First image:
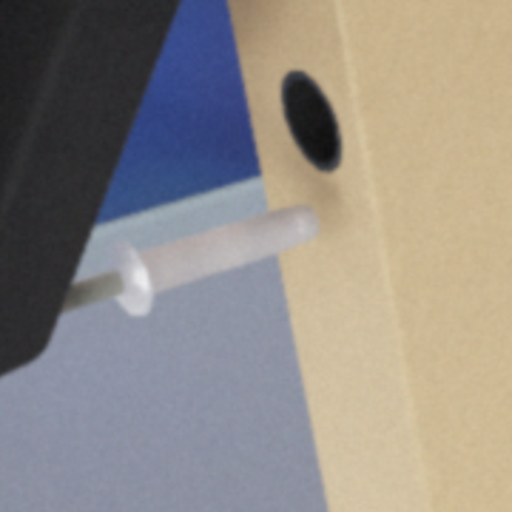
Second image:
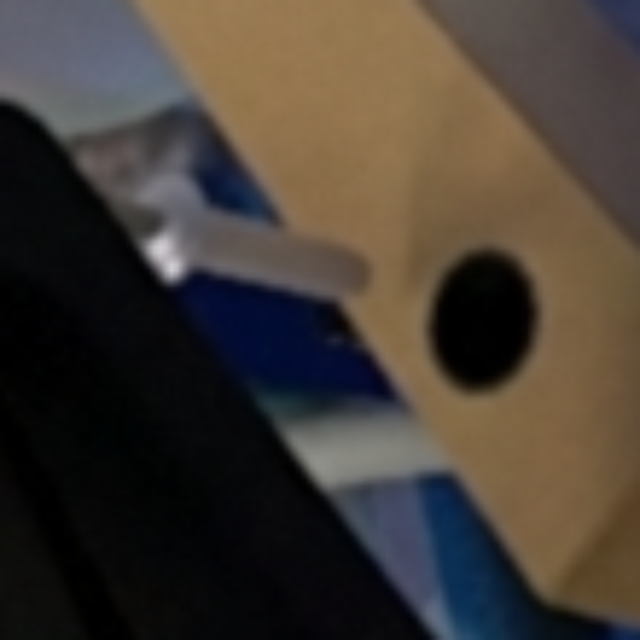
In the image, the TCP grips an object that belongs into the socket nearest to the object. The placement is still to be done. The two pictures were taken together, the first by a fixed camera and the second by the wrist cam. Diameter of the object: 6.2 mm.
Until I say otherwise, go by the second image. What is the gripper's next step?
Swing the object's tail end 4 deg up in the image and 4 deg farther from the camera, pivoting on its leading end. Move the object 7 mm closer to the camera. Then guide it straight in.
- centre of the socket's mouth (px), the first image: (311, 121)
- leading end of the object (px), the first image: (315, 219)
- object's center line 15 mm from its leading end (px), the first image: (156, 269)
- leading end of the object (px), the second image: (360, 276)
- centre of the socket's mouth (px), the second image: (481, 320)
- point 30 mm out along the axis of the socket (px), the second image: (116, 181)
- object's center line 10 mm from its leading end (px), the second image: (253, 249)
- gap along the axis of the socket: 3 mm
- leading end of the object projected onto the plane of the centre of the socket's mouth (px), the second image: (395, 289)
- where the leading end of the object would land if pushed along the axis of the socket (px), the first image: (347, 205)
